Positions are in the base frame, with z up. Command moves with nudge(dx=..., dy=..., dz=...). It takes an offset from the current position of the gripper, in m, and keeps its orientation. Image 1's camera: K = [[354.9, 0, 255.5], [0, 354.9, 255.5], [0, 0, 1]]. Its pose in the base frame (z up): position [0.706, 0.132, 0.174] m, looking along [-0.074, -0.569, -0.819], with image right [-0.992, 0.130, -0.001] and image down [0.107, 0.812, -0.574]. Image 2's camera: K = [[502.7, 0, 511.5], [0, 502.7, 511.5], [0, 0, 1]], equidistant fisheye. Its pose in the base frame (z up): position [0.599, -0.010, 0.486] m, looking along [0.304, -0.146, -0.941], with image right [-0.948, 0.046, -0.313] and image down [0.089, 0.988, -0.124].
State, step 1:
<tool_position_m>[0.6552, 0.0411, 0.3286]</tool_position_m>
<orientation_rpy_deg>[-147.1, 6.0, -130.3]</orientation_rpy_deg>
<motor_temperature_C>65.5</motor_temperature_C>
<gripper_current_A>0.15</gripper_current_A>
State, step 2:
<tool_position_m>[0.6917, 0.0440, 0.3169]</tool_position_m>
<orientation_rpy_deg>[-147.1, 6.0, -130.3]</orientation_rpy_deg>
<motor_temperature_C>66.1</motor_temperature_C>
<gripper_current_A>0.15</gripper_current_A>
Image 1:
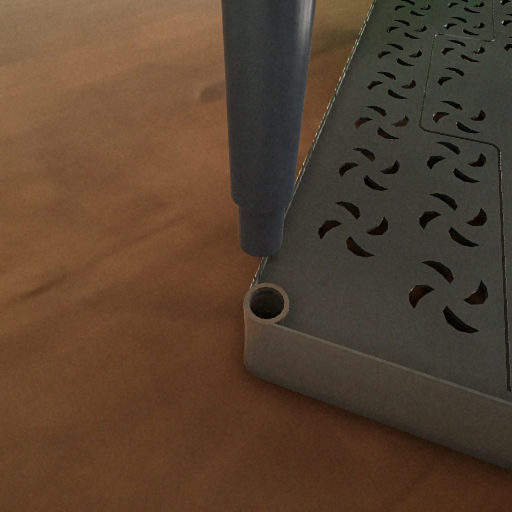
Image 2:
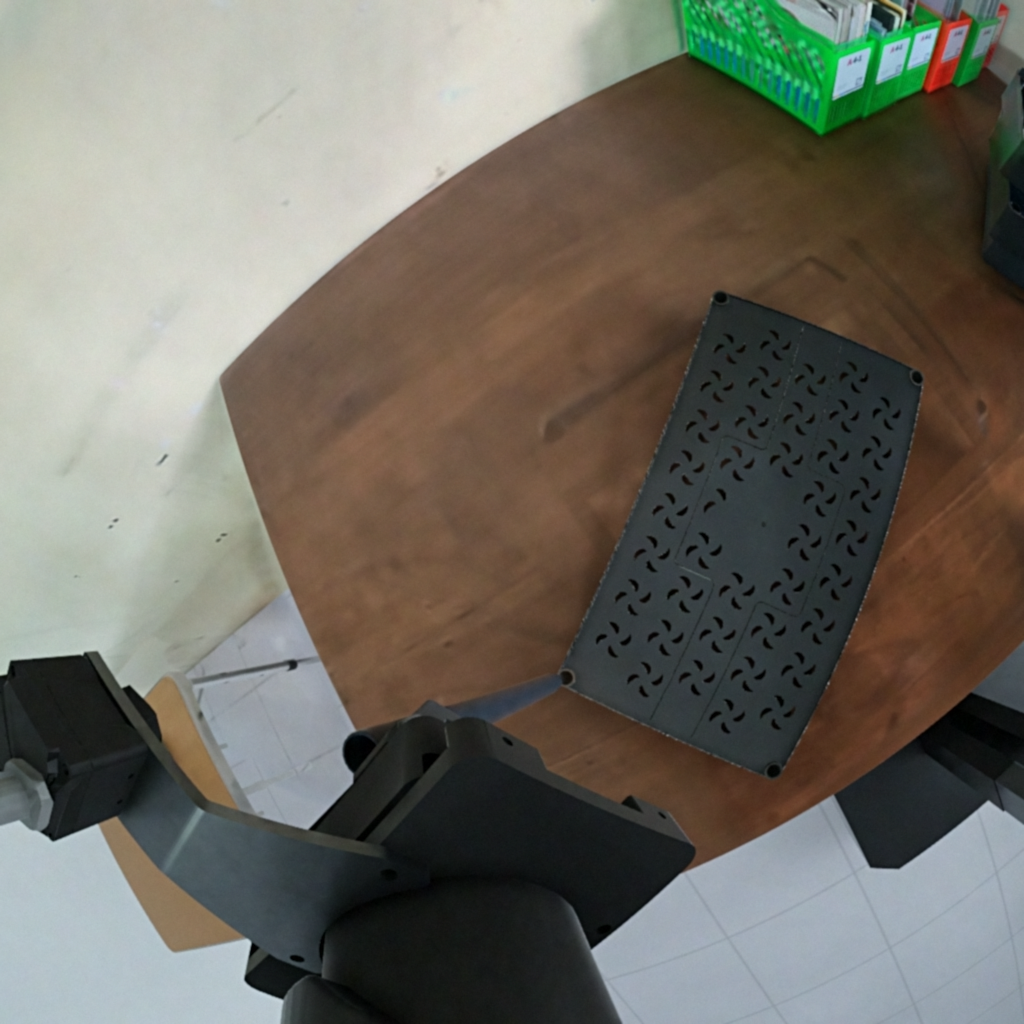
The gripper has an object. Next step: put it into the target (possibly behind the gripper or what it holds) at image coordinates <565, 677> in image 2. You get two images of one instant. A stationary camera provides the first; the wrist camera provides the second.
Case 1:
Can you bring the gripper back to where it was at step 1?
nudge(dx=-0.0365, dy=-0.0029, dz=0.0117)
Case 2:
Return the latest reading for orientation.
[-147.1, 6.0, -130.3]
